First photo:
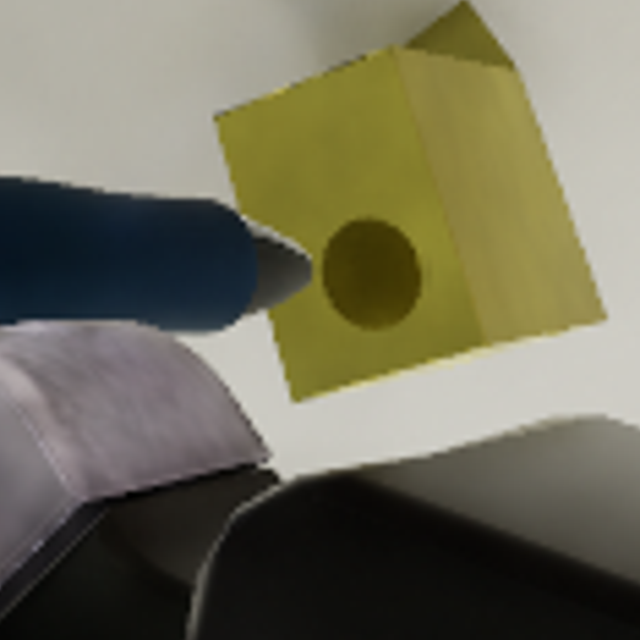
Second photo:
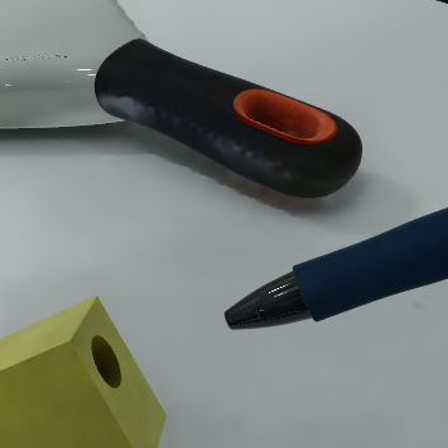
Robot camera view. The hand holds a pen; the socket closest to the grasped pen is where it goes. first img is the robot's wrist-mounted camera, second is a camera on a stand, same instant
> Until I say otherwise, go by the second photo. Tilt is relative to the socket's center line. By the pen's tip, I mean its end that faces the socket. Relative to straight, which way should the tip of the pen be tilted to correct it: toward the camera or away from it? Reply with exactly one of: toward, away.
away

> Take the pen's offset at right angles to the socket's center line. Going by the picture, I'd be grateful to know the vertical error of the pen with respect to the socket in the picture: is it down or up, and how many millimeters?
Down, 2 mm

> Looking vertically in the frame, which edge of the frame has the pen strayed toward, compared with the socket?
The bottom edge

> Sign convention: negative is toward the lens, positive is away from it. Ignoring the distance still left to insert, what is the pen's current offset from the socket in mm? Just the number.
-6

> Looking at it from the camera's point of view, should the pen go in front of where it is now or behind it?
behind
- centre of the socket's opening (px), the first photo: (370, 273)
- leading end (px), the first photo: (297, 269)
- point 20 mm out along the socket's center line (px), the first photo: (290, 280)
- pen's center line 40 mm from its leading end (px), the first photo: (24, 257)
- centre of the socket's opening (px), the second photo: (106, 361)
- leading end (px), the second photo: (227, 321)
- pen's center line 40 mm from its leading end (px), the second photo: (435, 247)
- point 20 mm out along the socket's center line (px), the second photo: (187, 327)
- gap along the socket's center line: 30 mm
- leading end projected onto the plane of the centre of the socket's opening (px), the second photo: (99, 373)
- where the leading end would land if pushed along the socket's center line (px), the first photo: (417, 260)
